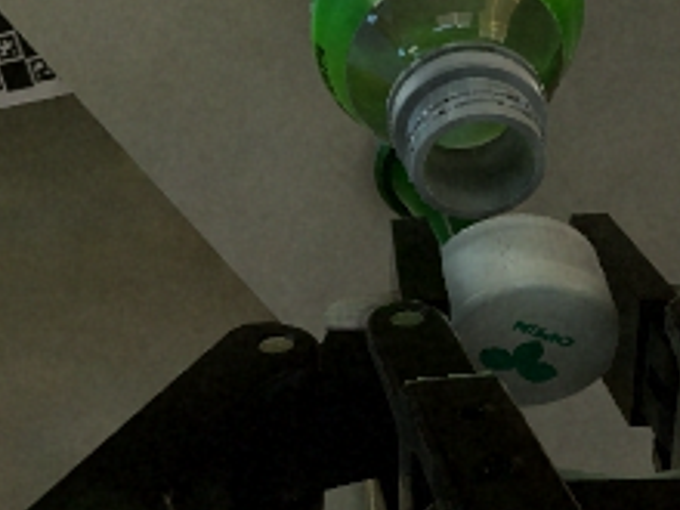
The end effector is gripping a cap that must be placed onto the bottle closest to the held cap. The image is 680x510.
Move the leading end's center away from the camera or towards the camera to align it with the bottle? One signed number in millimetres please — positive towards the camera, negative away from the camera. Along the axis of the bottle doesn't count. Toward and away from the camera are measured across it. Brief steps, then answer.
Leading end at [510, 276], bottle at [479, 168]
Gap along the axis ≈ 21.0 mm
Pushed straight on, it lands at [492, 201]
Its miss has a component of 34.9 px away from the camera
Scale that way ≈ 4.09 px/mm
Offset = 34.9 / 4.09 = 8.5 mm
Answer: 8.5
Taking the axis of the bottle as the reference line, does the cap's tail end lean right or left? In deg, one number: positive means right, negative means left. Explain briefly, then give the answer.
Leading end at [510, 276]
10 mm back along its center line: [521, 318]
If it were straight, that would be at [520, 318]
The difference has a component of 0.3 px right
At about 6.15 px/mm, that's 0.3 / 6.15 = 0.0 mm
Its tail end leans asin(0.0 / 10) = 0° that way
Answer: 0
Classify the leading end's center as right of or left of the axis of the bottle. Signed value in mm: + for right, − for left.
1.0
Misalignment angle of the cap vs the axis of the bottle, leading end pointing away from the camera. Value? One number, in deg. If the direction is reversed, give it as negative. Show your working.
Leading end at [510, 276]
10 mm back along its center line: [521, 318]
If it were straight, that would be at [520, 318]
The difference has a component of 0.1 px towards the camera
At about 4.19 px/mm, that's 0.1 / 4.19 = 0.0 mm
Its tail end leans asin(0.0 / 10) = 0° that way
Answer: 0
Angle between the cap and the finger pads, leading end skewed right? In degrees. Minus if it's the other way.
0
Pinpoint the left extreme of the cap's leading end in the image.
[427, 294]
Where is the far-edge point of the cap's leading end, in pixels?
[524, 333]
